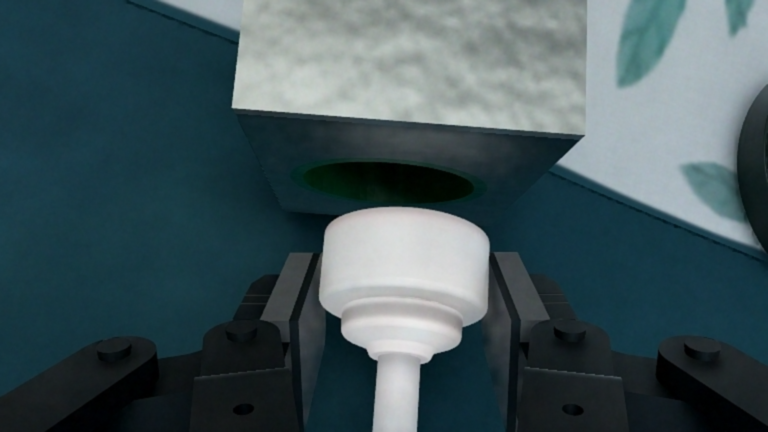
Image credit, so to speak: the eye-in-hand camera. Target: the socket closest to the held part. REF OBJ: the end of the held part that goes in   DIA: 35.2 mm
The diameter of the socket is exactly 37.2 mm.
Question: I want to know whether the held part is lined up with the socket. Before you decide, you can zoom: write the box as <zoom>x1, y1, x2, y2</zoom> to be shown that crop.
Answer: <zoom>320, 12, 740, 432</zoom>
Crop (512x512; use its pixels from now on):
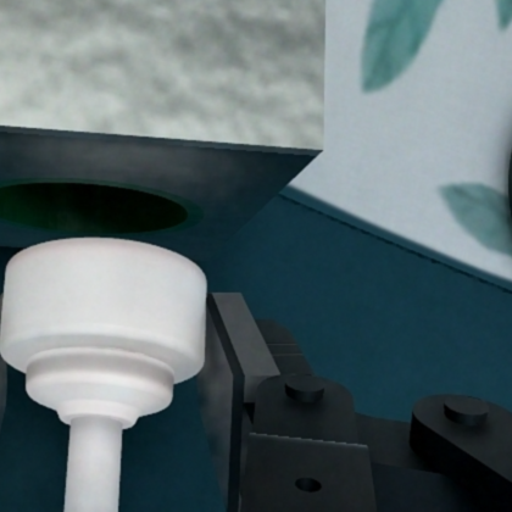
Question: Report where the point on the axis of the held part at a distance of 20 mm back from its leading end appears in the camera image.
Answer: (99, 389)
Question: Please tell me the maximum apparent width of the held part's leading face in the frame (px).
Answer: 201 px
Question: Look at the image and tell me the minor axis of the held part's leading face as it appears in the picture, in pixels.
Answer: 75 px
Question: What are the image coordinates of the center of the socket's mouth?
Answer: (83, 210)
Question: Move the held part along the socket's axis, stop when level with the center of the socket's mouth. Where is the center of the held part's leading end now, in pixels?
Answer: (109, 212)
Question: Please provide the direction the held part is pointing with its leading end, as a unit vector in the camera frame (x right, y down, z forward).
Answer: [0.07, -0.91, 0.40]
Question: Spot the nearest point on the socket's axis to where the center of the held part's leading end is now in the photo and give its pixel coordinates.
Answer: (78, 276)
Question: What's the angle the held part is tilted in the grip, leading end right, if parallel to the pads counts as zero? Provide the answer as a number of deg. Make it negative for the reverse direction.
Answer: 3.6
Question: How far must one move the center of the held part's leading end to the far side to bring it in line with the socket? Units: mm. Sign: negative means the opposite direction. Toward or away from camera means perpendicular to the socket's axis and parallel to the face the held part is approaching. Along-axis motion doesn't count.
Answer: 0
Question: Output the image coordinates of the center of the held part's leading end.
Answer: (105, 277)
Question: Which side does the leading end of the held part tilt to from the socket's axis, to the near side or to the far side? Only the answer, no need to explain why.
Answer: Far side
